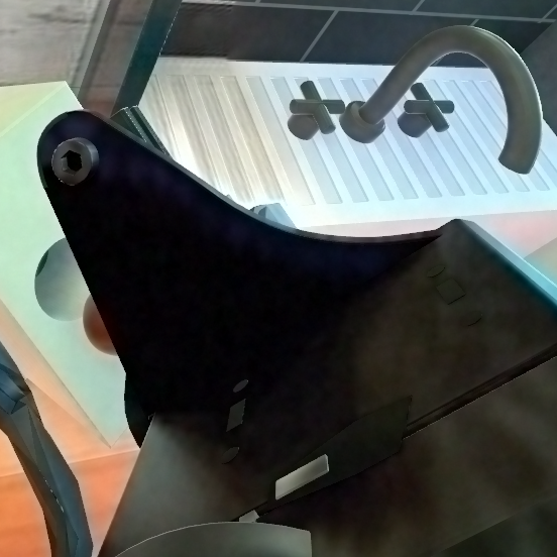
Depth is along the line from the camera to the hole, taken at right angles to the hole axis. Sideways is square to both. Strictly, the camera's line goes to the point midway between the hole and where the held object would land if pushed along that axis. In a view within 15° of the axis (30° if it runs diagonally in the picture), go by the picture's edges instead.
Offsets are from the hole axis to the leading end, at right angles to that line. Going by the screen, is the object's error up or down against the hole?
The error is down on the screen.
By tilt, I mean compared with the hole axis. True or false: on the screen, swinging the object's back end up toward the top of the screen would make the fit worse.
True
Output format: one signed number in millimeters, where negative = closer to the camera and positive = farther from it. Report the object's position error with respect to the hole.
6.0
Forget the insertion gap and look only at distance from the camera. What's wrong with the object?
Too far from the camera.
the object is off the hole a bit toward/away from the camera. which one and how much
away, 6.0 mm
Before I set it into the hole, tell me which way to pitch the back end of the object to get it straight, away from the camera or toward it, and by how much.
Toward the camera by 6°
